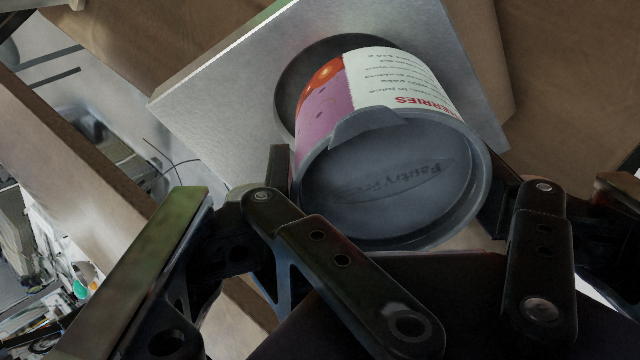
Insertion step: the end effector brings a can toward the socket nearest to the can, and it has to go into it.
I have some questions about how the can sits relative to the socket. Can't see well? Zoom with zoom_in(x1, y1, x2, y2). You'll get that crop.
zoom_in(270, 0, 580, 310)
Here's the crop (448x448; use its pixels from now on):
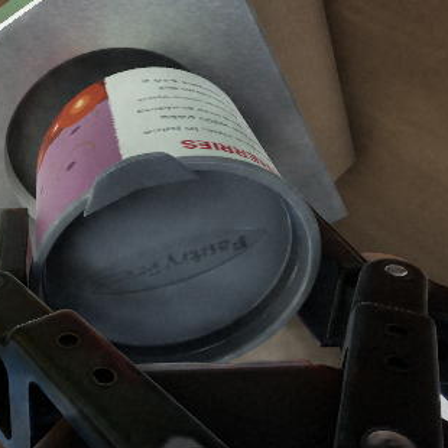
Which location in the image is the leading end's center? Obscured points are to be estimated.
(141, 166)
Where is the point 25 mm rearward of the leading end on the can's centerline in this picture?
(155, 216)
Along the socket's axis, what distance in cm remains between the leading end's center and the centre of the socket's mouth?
0.50 cm
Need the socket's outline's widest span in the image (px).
220
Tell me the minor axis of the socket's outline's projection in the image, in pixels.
193
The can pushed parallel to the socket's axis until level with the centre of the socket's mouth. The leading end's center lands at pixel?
(139, 157)
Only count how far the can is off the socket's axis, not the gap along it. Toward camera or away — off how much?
2.6 mm away from the camera.
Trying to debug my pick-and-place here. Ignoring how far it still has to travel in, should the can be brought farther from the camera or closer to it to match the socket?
Closer
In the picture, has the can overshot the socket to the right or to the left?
It has overshot to the right.
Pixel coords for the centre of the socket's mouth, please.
(113, 156)
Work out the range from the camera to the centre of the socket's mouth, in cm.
18.9 cm
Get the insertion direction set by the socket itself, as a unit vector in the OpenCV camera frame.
[-0.04, -0.61, 0.79]
